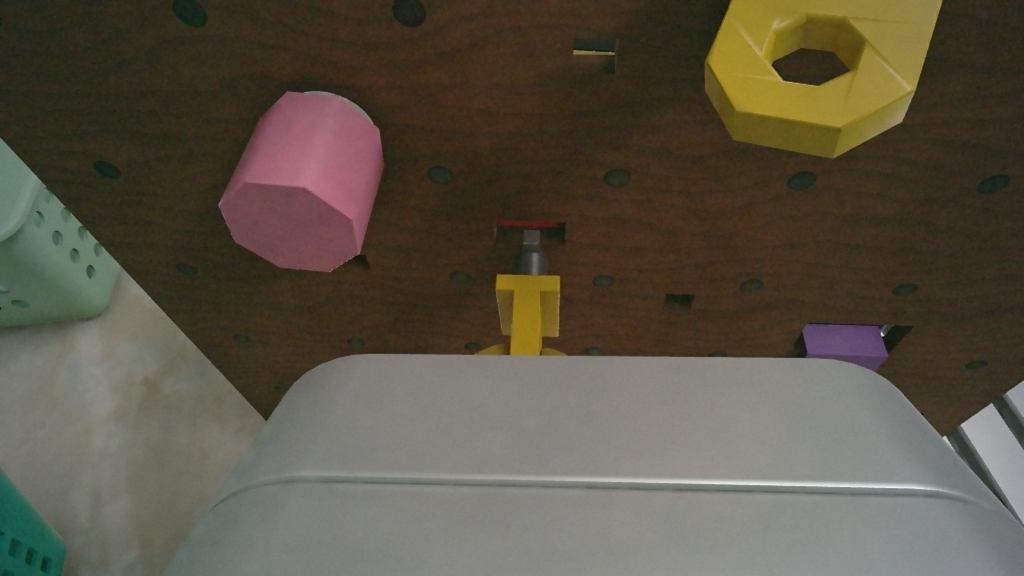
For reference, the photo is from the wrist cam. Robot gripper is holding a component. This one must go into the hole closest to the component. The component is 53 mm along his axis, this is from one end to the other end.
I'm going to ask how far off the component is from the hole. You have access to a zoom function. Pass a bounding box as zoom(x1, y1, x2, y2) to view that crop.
zoom(430, 200, 620, 390)
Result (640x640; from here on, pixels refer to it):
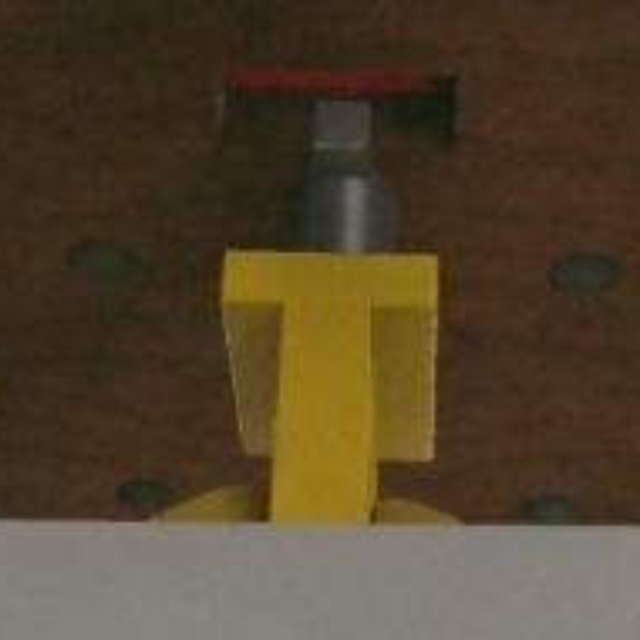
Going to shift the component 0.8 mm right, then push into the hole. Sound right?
No. That move goes the wrong way. Tilt the component's back end 5.5° towards the camera, pivoting on its leading end. Move the component 0.8 mm left. Then push it straight in.
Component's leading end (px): (343, 160)
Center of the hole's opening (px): (335, 111)
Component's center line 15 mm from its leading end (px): (335, 339)
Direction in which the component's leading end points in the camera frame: [0.06, -0.87, 0.48]
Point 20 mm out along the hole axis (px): (321, 333)
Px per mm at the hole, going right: 13.3
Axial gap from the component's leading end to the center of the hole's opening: 4.3 mm
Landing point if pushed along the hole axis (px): (346, 115)
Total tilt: 5.5°
